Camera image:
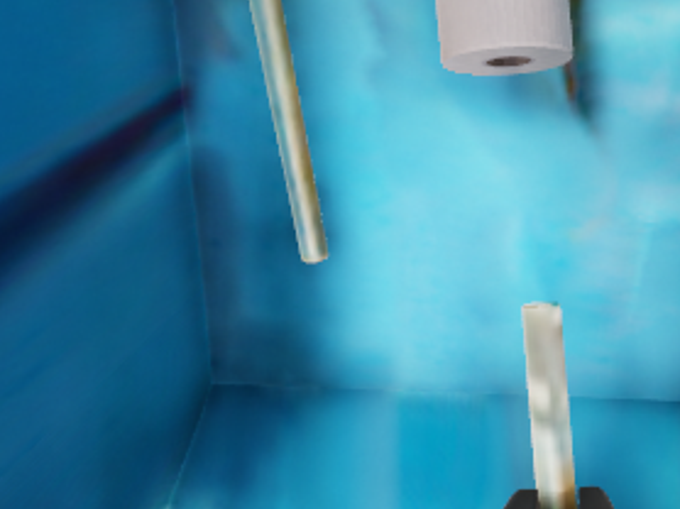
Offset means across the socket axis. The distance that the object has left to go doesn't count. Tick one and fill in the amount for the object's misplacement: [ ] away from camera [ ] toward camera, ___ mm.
Toward camera, 6 mm
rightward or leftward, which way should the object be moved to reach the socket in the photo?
leftward
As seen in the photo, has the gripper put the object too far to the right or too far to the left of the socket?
It has put it too far to the right.
